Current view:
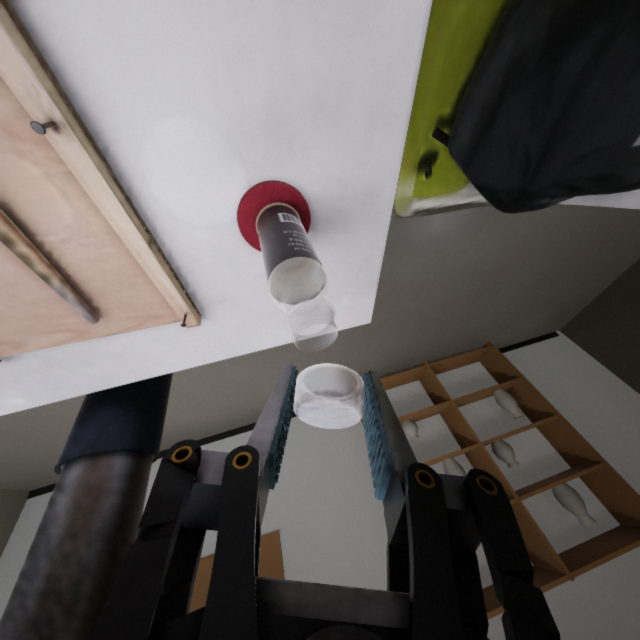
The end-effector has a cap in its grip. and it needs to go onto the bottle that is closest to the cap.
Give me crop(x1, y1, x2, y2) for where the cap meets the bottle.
crop(260, 280, 420, 440)
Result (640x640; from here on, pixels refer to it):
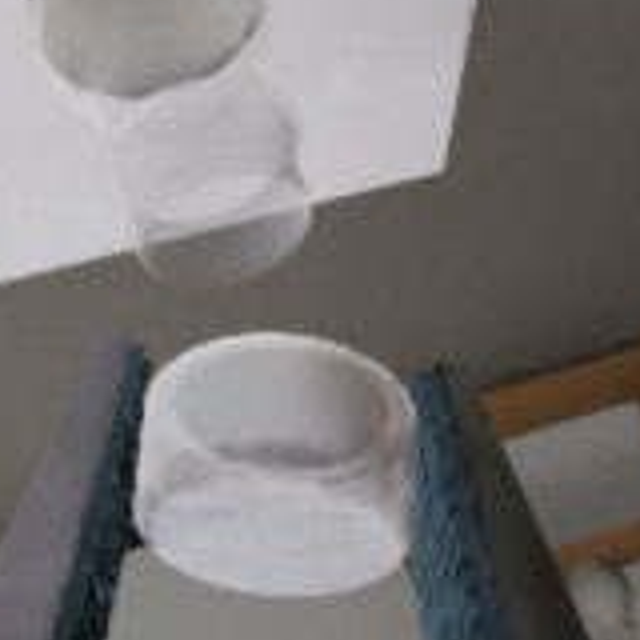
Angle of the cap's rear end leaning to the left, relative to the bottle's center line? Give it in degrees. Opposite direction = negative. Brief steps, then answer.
Leading end at (279, 413)
20 mm back along its center line: (272, 537)
If it were straight, that would be at (321, 539)
The difference has a component of 45.4 px to the left
At about 7.06 px/mm, that's 45.4 / 7.06 = 6.4 mm
Its rear end leans asin(6.4 / 20) = 19° that way, so its leading end points to the right
=> +19
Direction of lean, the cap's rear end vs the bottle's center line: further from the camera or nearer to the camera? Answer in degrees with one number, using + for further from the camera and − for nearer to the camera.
-11
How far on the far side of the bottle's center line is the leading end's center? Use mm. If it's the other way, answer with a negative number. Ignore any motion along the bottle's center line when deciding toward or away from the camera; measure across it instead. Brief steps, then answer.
Leading end at (279, 413), bottle at (223, 222)
Gap along the axis ≈ 37.8 mm
Pushed straight on, it lands at (218, 228)
Its miss has a component of 4.5 px further from the camera
Scale that way ≈ 3.22 px/mm
Offset = 4.5 / 3.22 = 1.4 mm
=> +1.4
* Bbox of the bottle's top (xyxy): [133, 158, 309, 277]
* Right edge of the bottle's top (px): (310, 193)
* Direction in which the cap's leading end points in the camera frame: [0.09, -0.66, 0.75]
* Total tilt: 22°
